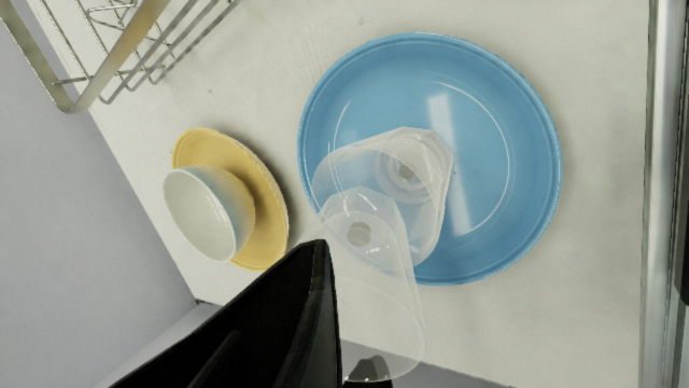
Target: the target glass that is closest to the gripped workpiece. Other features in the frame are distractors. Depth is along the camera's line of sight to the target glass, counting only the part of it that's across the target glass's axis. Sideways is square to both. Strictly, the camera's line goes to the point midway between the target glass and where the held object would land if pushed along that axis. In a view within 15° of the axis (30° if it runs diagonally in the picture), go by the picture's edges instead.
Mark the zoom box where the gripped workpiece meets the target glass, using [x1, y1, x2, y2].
[200, 60, 470, 330]
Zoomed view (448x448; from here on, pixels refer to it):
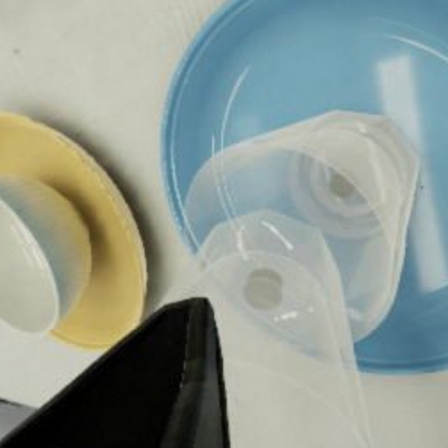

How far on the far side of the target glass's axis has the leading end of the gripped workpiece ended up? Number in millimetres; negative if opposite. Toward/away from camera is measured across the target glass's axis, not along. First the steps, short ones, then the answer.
Leading end at x=268, y=267, target glass at x=278, y=253
Gap along the axis ≈ 8.0 mm
Pushed straight in, it lands at x=278, y=256
Its miss has a component of 1.5 px further from the camera
Scale that way ≈ 2.21 px/mm
Offset = 1.5 / 2.21 = 0.7 mm
So: 0.7

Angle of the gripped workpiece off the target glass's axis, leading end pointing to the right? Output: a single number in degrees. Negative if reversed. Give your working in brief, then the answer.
Leading end at x=268, y=267
50 mm back along its center line: x=241, y=387
If it were straight, that would be at x=181, y=363
The difference has a component of 60.1 px to the right
At about 4.01 px/mm, that's 60.1 / 4.01 = 15.0 mm
Its tail end leans asin(15.0 / 50) = 17° that way, so its leading end points to the left
So: -17

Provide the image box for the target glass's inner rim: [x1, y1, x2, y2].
[187, 147, 390, 345]

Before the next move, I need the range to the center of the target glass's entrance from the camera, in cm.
16.7 cm

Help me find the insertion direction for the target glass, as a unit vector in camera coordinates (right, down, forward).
[0.49, -0.42, 0.76]
